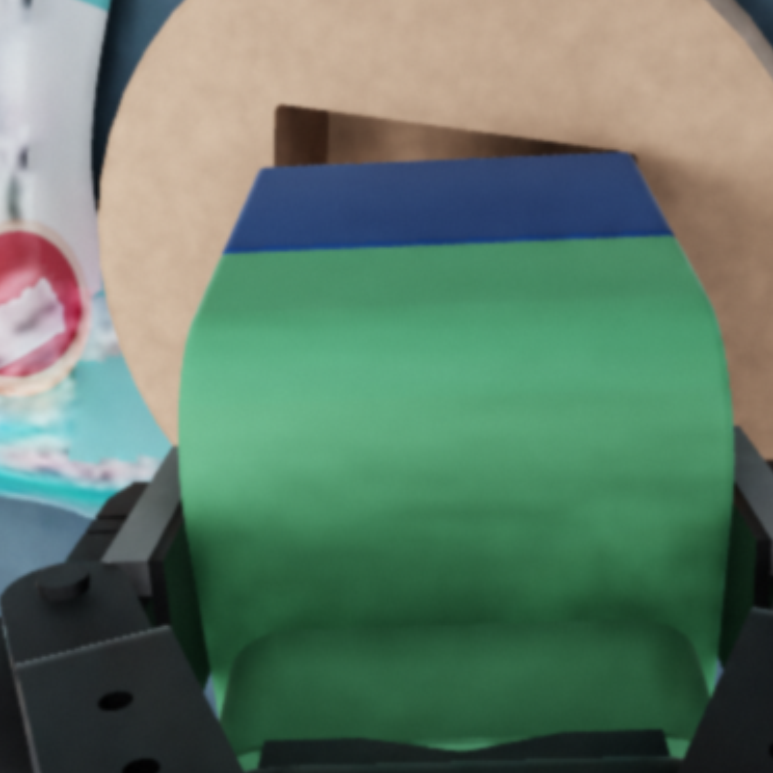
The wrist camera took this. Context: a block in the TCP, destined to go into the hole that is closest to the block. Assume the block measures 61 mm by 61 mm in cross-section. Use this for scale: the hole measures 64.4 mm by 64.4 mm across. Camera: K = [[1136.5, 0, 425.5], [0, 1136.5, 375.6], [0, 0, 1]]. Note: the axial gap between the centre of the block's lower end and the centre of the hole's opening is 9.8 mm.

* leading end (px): (450, 327)
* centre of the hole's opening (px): (436, 301)
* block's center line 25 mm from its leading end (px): (453, 395)
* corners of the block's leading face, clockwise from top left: (257, 165), (632, 149), (619, 468), (294, 480)
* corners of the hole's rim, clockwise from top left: (274, 103), (638, 153), (586, 486), (270, 423)
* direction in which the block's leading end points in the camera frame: [0.00, -0.46, 0.89]
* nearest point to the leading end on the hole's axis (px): (422, 320)
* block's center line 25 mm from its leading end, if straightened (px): (411, 385)
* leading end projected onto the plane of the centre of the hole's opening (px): (463, 307)
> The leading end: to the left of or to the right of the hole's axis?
right
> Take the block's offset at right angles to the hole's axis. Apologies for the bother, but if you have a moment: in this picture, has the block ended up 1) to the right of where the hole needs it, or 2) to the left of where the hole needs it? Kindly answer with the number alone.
1
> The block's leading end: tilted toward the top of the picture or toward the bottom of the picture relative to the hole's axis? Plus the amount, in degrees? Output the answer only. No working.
3.0 degrees up
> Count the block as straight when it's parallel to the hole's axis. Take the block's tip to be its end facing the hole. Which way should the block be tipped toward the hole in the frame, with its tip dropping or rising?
dropping
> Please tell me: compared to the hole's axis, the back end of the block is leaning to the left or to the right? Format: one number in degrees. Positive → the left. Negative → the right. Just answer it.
-15.0
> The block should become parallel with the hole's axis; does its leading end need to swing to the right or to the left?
right
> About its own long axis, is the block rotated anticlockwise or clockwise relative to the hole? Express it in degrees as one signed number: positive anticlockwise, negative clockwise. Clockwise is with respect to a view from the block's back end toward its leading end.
6.5
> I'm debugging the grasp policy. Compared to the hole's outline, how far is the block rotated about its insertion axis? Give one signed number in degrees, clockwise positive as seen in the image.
-6.5°
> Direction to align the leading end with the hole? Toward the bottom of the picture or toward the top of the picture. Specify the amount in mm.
0.6 mm up
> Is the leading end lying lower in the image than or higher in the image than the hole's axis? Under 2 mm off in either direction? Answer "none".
none
